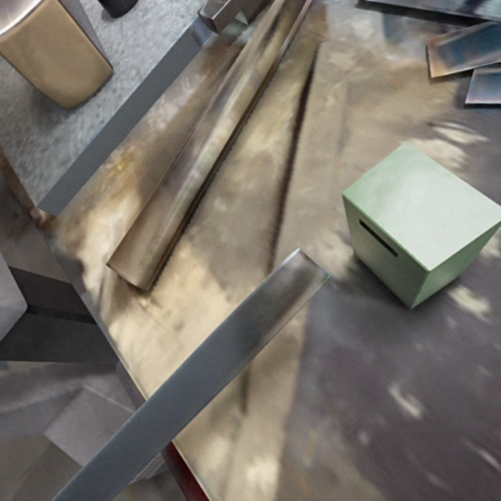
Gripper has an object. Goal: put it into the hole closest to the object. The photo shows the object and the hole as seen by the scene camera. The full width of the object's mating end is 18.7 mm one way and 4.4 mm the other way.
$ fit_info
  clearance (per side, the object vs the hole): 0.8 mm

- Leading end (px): x=313, y=261
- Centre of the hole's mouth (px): x=377, y=237
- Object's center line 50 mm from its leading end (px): x=230, y=347
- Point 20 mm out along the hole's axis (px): x=335, y=269
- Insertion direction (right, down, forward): [0.76, -0.63, -0.17]
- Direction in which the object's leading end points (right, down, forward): [0.67, -0.73, -0.15]
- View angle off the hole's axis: 77 degrees
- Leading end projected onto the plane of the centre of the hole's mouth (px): x=364, y=222

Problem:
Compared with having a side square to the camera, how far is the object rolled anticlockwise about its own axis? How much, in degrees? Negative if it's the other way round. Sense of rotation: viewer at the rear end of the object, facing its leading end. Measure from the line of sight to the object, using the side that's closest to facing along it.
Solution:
-6

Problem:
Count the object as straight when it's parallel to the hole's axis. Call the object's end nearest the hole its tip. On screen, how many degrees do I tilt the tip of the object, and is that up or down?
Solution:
8°, down

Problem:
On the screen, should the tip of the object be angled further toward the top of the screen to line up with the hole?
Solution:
No

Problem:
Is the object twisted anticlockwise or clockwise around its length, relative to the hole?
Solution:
Clockwise
